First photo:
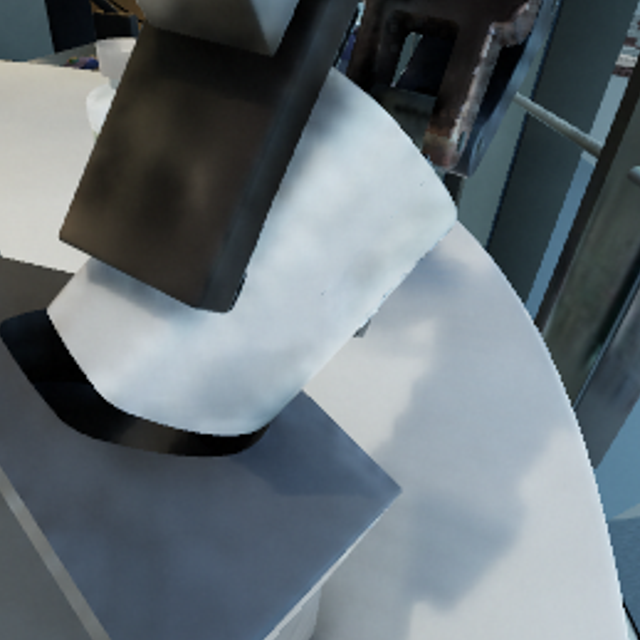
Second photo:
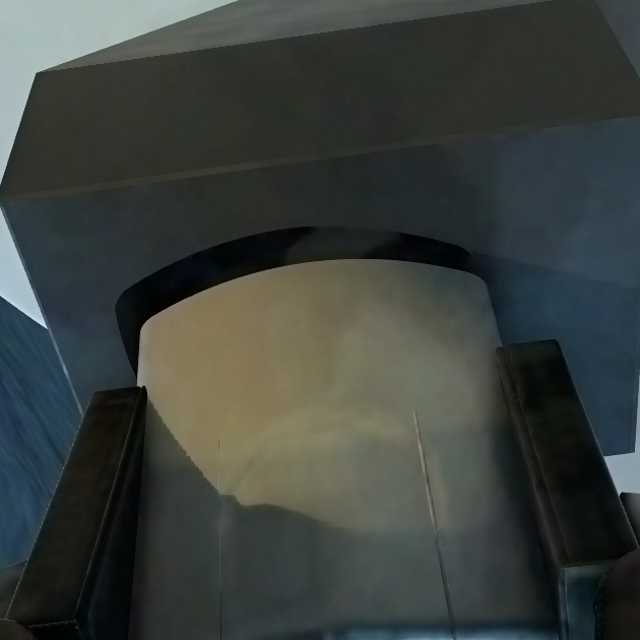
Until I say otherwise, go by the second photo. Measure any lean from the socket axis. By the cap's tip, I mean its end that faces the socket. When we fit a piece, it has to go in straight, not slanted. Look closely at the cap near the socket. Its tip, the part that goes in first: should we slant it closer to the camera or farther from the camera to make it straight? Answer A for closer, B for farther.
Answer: B
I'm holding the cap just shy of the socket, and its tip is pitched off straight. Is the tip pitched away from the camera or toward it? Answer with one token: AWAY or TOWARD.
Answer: TOWARD
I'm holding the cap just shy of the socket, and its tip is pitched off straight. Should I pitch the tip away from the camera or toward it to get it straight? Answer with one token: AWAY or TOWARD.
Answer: AWAY
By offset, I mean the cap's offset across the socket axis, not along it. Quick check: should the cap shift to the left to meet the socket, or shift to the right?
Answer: It should shift to the left.
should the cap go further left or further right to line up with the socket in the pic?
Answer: further left
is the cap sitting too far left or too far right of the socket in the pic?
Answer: too far right
